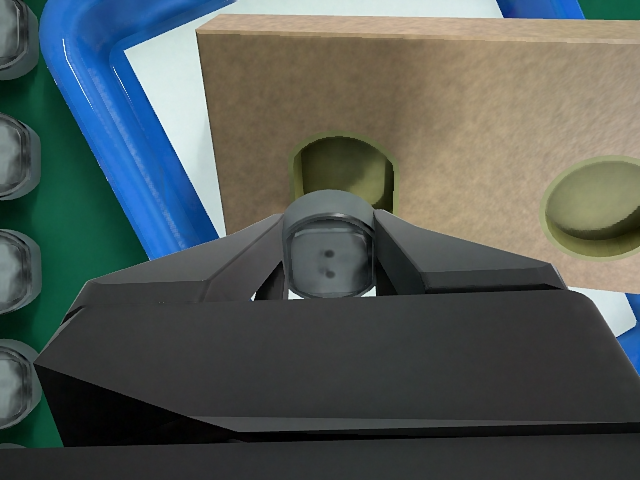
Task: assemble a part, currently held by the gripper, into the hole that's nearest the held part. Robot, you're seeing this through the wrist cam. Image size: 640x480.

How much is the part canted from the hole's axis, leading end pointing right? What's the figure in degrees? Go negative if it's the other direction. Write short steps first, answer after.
Leading end at (330, 233)
10 mm back along its center line: (330, 255)
If it were straight, that would be at (321, 254)
The difference has a component of 8.5 px right
At about 3.97 px/mm, that's 8.5 / 3.97 = 2.1 mm
Its tail end leans asin(2.1 / 10) = 12° that way, so its leading end points left
Final answer: -12
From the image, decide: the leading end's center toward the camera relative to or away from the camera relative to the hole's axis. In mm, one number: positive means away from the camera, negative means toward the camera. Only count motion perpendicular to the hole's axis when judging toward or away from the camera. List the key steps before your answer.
Leading end at (330, 233), hole at (342, 189)
Gap along the axis ≈ 15.3 mm
Pushed straight in, it lands at (342, 204)
Its miss has a component of 14.3 px away from the camera
Scale that way ≈ 3.01 px/mm
Offset = 14.3 / 3.01 = 4.8 mm
Final answer: 4.8
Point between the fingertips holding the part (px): (330, 234)
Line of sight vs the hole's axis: 31 degrees
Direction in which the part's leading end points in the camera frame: [0.02, -0.56, 0.83]
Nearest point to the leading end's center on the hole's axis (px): (330, 217)
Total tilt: 13 degrees
